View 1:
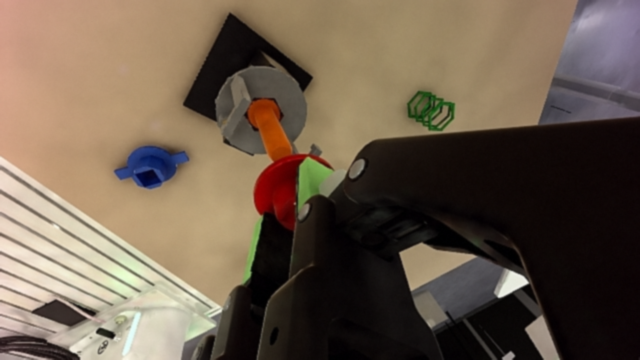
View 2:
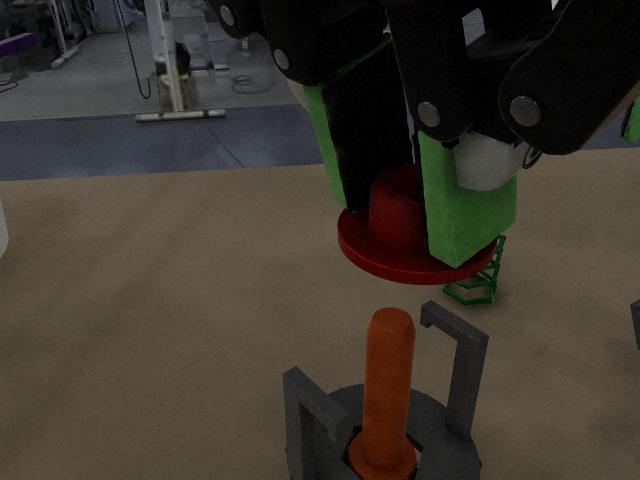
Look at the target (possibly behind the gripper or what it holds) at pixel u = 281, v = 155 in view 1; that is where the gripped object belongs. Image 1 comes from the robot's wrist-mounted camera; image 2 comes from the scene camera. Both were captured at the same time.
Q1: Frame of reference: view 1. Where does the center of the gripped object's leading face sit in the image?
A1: (296, 190)

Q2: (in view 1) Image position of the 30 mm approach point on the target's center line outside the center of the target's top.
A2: (295, 187)

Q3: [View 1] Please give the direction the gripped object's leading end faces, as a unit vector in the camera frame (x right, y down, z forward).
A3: [-0.29, -0.58, 0.76]

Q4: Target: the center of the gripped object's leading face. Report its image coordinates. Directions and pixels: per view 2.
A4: (415, 237)

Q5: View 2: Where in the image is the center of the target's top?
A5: (391, 318)

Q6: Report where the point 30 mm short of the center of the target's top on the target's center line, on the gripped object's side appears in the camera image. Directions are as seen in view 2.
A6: (398, 227)

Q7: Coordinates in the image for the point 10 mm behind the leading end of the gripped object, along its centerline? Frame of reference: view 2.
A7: (418, 204)

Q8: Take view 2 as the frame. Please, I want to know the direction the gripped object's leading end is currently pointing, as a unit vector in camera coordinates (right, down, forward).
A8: [0.02, 0.83, 0.56]

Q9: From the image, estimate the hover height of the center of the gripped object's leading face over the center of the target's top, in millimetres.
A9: 26.6

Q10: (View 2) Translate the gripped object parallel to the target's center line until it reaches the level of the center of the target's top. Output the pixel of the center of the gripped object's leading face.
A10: (407, 317)

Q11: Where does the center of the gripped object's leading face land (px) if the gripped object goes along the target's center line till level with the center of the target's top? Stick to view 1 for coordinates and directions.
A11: (284, 161)

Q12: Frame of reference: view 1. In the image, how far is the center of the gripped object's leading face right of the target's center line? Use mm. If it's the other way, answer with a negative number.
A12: 0.2

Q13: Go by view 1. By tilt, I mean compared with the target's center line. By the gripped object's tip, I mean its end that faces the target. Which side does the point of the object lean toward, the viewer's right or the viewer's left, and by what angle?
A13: The viewer's right, 2°

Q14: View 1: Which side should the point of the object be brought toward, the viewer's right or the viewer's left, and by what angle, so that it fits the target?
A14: The viewer's left, 2°

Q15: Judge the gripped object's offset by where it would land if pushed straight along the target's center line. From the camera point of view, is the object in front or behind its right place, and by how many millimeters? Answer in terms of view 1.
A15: Behind, 4.6 mm

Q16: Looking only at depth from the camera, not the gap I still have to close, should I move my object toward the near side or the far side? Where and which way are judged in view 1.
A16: Toward the near side.
